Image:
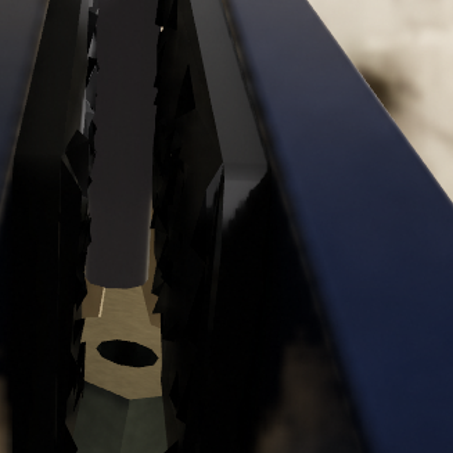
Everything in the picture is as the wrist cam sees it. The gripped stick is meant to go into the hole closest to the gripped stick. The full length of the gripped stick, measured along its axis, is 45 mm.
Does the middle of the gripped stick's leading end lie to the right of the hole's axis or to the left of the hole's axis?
Left

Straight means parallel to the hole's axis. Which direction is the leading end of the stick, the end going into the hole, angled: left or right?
right

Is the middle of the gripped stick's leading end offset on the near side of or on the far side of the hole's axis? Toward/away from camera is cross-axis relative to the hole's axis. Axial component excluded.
Near side

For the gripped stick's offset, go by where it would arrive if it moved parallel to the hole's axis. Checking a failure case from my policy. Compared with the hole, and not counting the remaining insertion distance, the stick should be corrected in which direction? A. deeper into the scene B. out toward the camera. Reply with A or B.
A

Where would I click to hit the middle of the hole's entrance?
(127, 353)

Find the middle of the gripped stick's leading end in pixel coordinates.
(116, 278)

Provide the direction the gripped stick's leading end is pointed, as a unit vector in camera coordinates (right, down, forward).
[-0.03, 0.98, 0.21]

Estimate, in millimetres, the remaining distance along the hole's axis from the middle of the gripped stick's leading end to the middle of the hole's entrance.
11 mm

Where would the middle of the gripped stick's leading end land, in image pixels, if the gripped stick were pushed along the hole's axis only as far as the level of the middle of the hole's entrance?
(98, 380)
